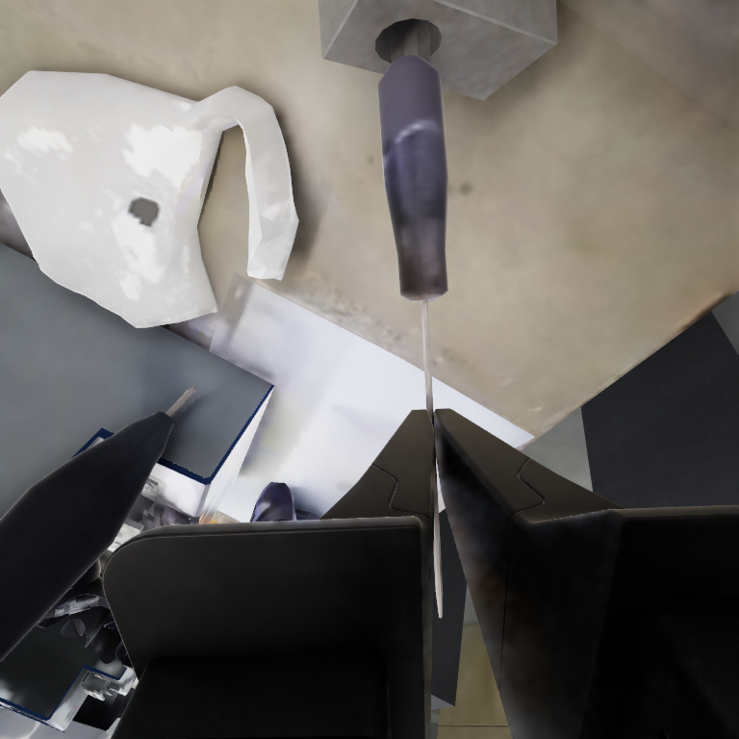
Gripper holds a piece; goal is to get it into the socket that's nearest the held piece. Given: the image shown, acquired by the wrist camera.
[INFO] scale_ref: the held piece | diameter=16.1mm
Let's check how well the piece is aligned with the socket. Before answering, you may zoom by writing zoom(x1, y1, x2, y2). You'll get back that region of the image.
zoom(210, 0, 590, 380)
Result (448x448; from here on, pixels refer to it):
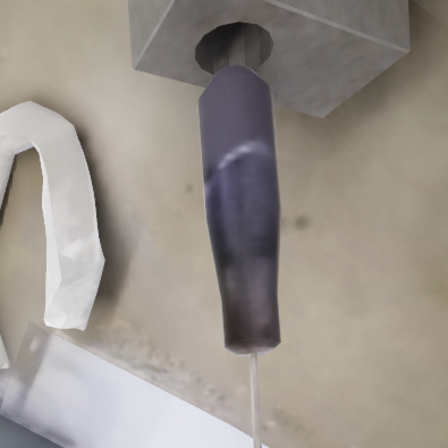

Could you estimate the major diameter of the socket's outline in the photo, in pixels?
79 px

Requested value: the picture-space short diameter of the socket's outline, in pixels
52 px

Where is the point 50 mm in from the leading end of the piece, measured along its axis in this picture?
[249, 317]

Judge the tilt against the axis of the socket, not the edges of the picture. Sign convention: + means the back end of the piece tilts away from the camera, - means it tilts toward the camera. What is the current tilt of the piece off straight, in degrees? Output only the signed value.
-3.5

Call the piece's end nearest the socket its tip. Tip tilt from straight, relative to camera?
3.5° away from the camera.

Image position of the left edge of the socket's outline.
[194, 57]

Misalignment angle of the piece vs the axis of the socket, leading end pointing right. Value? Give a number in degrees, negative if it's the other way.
-0.8

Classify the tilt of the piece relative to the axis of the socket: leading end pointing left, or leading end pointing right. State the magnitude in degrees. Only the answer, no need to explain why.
Left, 0.8 degrees

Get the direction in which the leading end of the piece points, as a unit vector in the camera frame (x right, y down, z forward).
[-0.07, -1.00, 0.01]

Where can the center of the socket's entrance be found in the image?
[233, 51]

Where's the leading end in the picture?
[233, 81]

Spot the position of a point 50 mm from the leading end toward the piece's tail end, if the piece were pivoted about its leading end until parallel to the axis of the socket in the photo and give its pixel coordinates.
[246, 320]

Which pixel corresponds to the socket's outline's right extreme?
[273, 45]

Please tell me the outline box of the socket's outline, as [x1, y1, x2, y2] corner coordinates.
[195, 22, 272, 76]

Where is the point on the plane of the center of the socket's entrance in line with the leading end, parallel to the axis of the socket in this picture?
[231, 50]

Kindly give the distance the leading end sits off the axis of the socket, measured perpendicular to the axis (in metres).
0.0005 m
